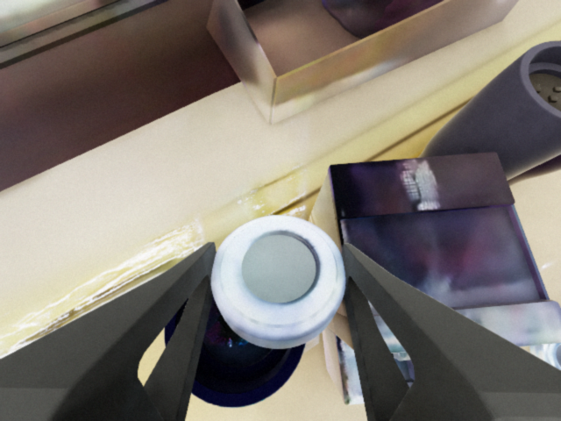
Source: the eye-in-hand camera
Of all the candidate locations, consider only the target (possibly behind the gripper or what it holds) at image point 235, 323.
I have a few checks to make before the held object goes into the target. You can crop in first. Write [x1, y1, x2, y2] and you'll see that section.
[110, 71, 460, 421]
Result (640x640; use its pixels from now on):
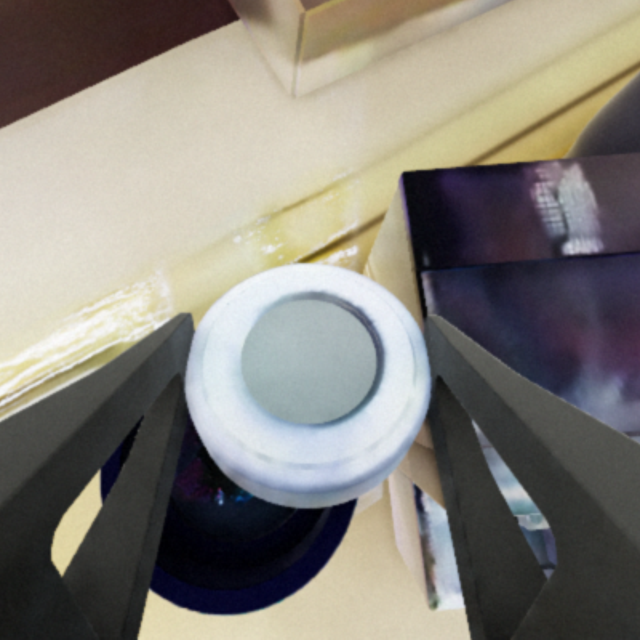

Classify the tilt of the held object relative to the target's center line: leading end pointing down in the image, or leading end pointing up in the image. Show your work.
Leading end at (308, 381)
10 mm back along its center line: (308, 364)
If it were straight, that would be at (307, 380)
The difference has a component of 16.6 px up in the image
At about 4.18 px/mm, that's 16.6 / 4.18 = 4.0 mm
Its rear end leans asin(4.0 / 10) = 24° that way, so its leading end points down in the image
Answer: down

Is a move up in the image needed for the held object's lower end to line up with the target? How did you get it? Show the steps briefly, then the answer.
Leading end at (308, 381), target at (230, 461)
Gap along the axis ≈ 14.2 mm
Pushed straight in, it lands at (308, 383)
Its miss has a component of 78.3 px up in the image
Scale that way ≈ 3.68 px/mm
Offset = 78.3 / 3.68 = 21.3 mm
Answer: no

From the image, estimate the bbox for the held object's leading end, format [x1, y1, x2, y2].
[194, 290, 420, 508]

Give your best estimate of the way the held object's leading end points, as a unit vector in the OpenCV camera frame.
[-0.01, 0.65, 0.76]

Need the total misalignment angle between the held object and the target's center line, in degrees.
23°

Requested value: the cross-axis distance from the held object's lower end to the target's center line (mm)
30.7 mm
